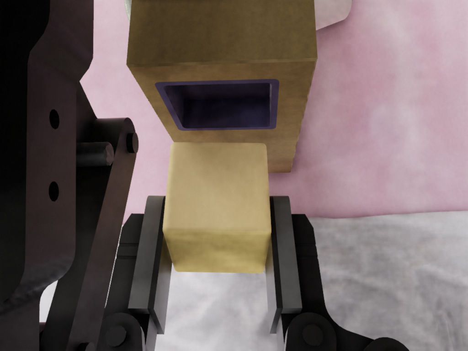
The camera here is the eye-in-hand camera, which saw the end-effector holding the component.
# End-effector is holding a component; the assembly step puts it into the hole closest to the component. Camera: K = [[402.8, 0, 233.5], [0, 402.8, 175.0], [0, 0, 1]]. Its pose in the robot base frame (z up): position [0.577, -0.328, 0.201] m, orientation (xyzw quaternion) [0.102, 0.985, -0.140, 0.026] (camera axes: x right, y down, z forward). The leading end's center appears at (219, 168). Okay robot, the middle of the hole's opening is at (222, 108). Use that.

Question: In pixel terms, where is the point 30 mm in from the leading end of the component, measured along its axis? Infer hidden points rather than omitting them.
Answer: (217, 246)
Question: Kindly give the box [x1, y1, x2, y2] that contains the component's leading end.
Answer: [170, 140, 266, 192]
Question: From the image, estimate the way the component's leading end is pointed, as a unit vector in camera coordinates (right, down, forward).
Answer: [0.00, -0.83, 0.56]
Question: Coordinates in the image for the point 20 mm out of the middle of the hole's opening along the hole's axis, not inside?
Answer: (221, 166)
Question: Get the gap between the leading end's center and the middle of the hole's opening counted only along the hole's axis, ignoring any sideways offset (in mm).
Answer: 16.3 mm
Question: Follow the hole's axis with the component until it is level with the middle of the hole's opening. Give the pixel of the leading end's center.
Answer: (220, 126)
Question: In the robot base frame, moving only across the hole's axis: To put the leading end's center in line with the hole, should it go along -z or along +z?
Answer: +z
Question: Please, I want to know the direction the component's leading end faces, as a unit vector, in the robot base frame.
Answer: [-0.16, -0.94, -0.31]
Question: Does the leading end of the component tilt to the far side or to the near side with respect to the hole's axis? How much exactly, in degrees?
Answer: Far side, 18°
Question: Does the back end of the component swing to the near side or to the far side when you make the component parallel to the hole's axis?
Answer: Far side
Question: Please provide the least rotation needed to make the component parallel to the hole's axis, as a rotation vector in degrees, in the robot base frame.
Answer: [-18, 4, -2]
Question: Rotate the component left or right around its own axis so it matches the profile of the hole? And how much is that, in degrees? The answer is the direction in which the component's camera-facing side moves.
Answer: Left, 5°
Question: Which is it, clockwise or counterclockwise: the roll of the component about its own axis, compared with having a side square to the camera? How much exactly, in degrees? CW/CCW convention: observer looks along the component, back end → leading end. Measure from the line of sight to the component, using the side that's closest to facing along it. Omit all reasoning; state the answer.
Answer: Counterclockwise, 2°
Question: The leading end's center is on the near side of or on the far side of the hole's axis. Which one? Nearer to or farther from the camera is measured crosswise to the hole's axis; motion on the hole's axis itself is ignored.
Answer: Far side
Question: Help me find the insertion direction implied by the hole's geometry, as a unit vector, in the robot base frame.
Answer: [-0.20, -0.98, 0.00]
